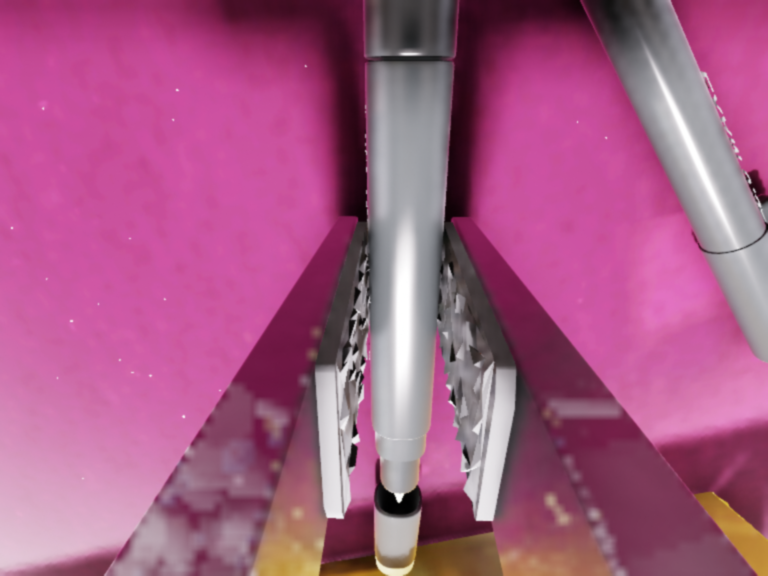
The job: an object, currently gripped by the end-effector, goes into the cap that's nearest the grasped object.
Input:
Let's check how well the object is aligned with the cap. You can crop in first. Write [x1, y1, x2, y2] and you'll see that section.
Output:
[300, 410, 440, 550]
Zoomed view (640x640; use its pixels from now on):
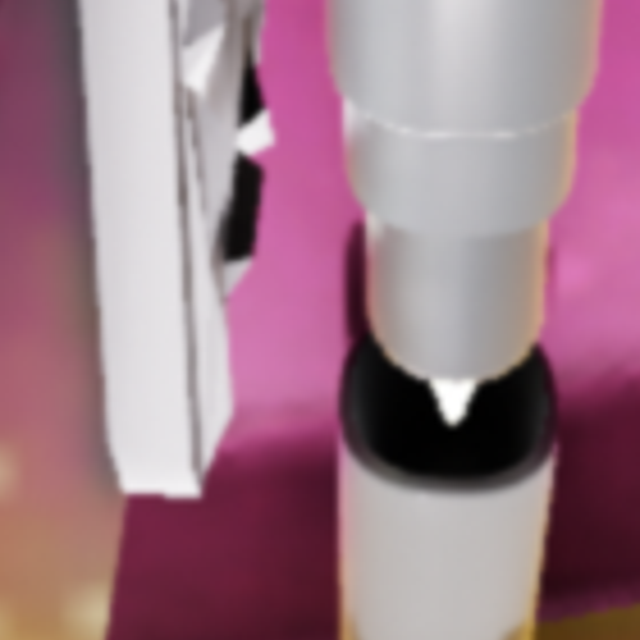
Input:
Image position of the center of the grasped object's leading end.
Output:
(452, 414)
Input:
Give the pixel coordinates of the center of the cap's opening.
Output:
(448, 391)
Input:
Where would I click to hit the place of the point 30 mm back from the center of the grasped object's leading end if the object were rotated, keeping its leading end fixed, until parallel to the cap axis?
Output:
(474, 24)
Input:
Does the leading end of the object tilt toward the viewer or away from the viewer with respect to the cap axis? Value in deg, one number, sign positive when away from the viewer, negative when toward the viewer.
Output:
1
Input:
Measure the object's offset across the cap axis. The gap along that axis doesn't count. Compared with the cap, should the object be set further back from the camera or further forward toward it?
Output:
Further back
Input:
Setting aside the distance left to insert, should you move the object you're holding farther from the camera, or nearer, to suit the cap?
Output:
Farther
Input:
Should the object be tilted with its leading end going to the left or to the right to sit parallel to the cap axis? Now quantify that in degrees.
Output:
Left, 1 degree
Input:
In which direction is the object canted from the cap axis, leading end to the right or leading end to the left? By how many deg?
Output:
Right, 1 degree
